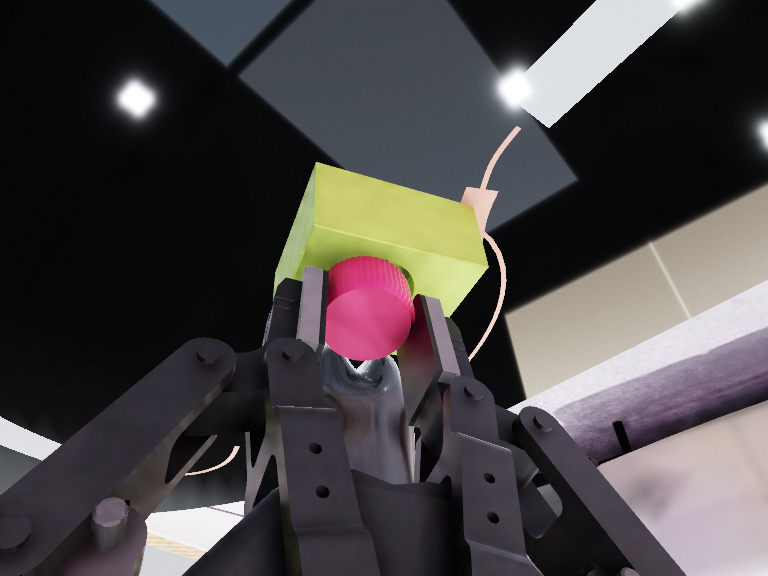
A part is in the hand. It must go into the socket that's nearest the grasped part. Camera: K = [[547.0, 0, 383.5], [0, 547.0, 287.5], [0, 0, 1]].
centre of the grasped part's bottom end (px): x=363, y=296
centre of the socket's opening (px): x=367, y=290
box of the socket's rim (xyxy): [320, 258, 414, 319]
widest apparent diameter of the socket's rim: 94 px
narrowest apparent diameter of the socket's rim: 60 px
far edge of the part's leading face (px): x=365, y=333
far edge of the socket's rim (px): x=369, y=319
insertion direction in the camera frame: [-0.06, -0.76, 0.65]
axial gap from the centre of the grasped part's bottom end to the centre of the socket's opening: 0.6 cm
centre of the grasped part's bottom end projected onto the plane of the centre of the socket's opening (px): x=362, y=281
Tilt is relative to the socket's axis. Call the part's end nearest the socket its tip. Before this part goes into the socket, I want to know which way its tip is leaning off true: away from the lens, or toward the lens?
Away from the lens
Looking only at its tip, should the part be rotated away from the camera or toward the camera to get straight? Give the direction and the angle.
Toward the camera, 17°
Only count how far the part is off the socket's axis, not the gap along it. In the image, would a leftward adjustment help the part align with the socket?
No
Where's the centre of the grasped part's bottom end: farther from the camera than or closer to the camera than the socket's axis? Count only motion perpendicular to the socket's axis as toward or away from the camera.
closer
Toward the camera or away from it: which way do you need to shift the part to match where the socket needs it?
Away
